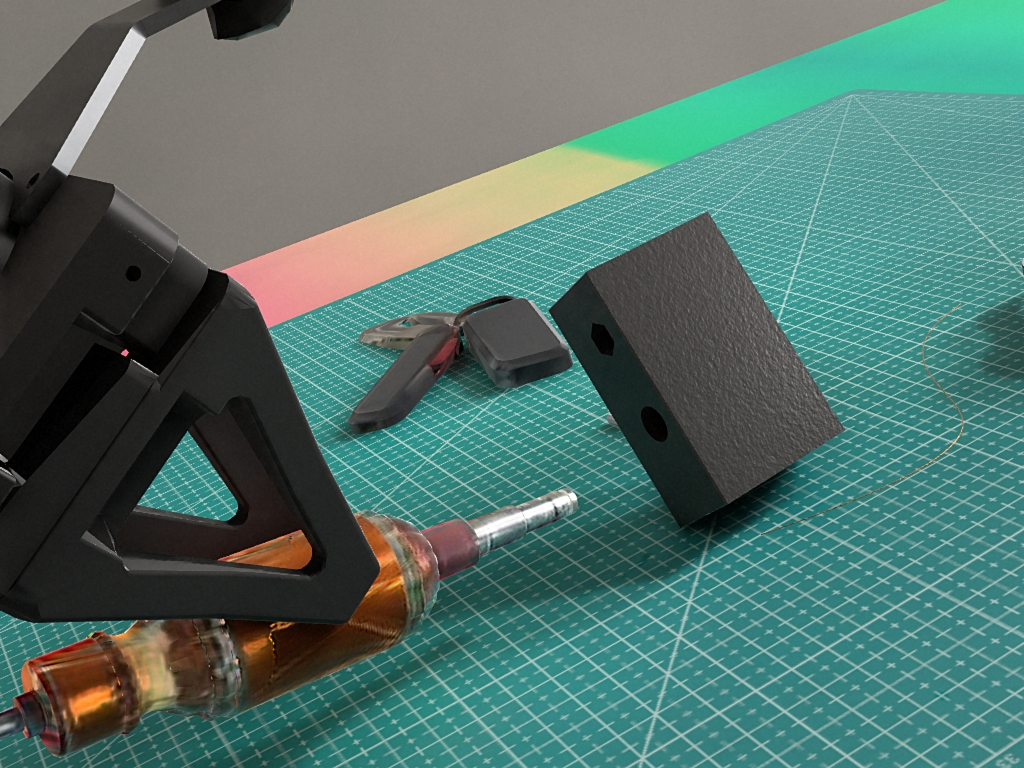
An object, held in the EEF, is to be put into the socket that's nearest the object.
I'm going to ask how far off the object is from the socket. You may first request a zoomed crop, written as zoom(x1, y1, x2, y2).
zoom(450, 320, 740, 610)
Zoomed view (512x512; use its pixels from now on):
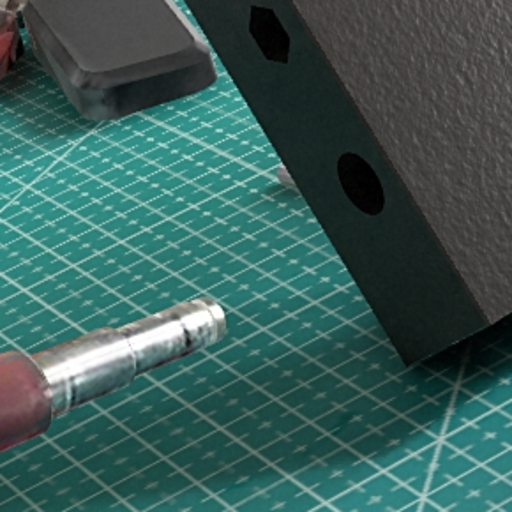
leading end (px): (213, 317)
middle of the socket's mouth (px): (360, 183)
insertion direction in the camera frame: [0.79, -0.42, 0.45]
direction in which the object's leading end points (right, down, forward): [0.79, -0.26, 0.56]

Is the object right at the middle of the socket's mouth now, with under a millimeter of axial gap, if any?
no
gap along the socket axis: 0.031 m
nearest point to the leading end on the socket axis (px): (196, 278)
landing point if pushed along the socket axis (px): (377, 222)

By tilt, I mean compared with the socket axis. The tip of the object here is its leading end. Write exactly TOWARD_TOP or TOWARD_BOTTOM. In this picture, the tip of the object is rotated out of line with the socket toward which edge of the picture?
TOWARD_BOTTOM

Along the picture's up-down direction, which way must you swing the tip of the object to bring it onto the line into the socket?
Upward

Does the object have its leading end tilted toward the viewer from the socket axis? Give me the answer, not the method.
no

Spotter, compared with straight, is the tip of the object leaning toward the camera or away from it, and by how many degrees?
Away from the camera, 9°
